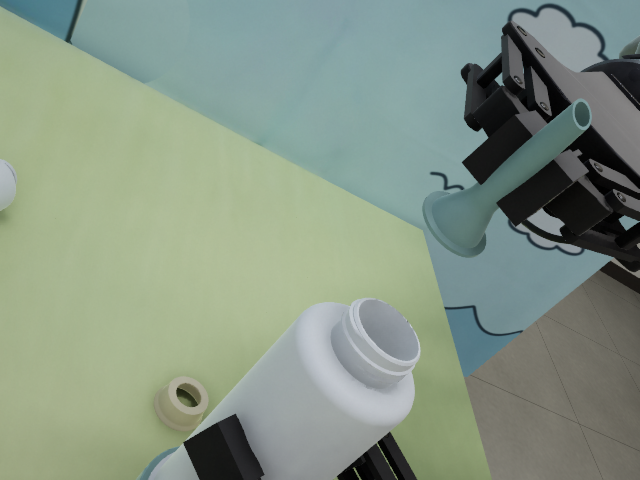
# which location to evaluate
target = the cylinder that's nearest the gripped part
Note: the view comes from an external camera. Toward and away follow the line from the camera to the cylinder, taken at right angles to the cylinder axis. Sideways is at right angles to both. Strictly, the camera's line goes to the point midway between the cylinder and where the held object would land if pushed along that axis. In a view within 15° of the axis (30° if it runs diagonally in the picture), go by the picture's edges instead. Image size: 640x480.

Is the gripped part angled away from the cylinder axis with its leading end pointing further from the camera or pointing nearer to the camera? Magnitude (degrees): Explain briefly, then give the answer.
If it were straight, the gripped part would be seen about 69° from end-on
It's seen about 56° from end-on
Its back end leans 69 - 56 = 13° nearer to the camera, so its leading end points further from the camera
Answer: 13° further
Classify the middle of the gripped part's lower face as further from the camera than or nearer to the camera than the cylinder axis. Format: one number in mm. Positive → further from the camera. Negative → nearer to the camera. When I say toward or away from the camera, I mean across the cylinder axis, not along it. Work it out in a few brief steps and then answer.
Leading end at (453, 224), cylinder at (389, 329)
Gap along the axis ≈ 29.7 mm
Pushed straight on, it lands at (389, 291)
Its miss has a component of 26.4 px further from the camera
Scale that way ≈ 1.73 px/mm
Offset = 26.4 / 1.73 = 15.3 mm
Answer: 15.3
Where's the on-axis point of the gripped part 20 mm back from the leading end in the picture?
(503, 182)
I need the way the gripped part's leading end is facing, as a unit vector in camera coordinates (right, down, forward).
[-0.50, 0.53, 0.68]
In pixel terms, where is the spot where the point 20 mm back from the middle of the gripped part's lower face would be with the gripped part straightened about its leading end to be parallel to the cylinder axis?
(503, 173)
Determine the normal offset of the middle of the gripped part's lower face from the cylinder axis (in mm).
17.2
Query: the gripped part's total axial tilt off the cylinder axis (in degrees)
13
